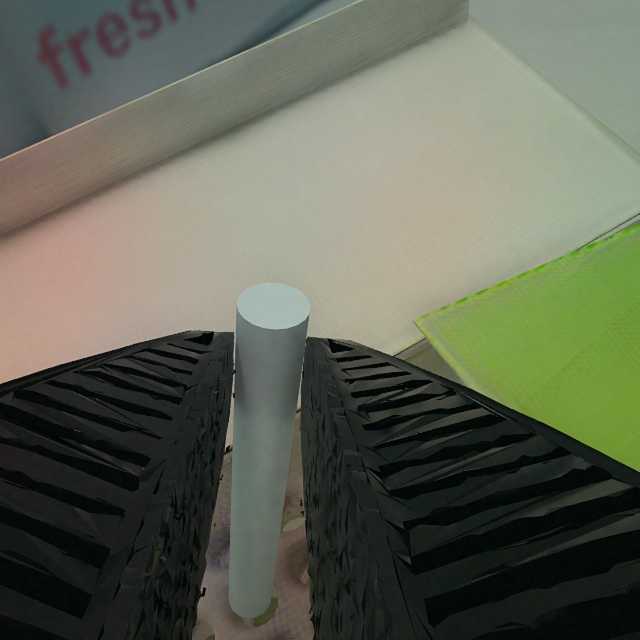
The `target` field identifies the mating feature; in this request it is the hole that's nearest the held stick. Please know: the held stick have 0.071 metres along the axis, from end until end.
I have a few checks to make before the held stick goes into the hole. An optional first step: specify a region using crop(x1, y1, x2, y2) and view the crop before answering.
crop(120, 450, 310, 640)
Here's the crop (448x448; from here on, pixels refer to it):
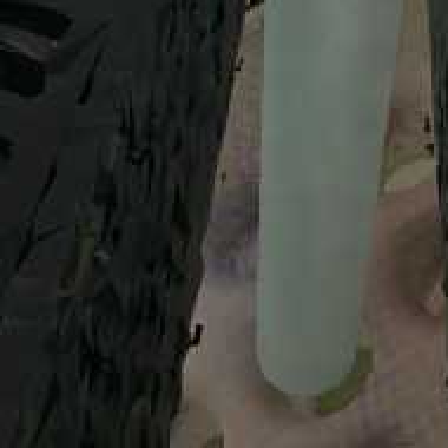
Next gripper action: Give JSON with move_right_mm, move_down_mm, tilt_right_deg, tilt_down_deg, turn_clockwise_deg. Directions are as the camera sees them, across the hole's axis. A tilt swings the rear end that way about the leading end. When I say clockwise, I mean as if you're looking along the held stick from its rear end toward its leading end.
{"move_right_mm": 0.2, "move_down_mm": -0.2, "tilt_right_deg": -12, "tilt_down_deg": 16, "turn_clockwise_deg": 0}
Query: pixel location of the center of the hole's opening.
(319, 358)
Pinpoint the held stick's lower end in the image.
(306, 349)
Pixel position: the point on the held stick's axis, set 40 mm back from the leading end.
(331, 38)
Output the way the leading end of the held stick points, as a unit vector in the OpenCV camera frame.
[-0.11, 0.76, 0.64]
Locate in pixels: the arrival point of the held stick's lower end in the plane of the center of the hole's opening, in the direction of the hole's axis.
(317, 360)
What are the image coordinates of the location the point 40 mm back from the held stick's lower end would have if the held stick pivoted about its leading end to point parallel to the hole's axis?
(167, 211)
